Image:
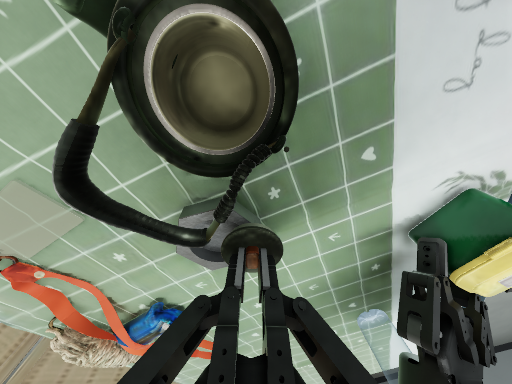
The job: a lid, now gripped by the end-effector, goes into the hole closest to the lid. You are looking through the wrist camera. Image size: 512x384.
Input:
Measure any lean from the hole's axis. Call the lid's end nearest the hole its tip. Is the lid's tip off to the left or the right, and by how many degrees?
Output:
The right, 5°
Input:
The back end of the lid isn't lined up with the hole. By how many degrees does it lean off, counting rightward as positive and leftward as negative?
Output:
-5°
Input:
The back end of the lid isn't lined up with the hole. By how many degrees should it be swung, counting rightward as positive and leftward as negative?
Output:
+5°
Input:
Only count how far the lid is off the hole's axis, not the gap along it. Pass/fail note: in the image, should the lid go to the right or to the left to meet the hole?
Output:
To the left
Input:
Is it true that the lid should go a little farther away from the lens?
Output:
Yes
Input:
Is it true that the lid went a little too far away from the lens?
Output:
No
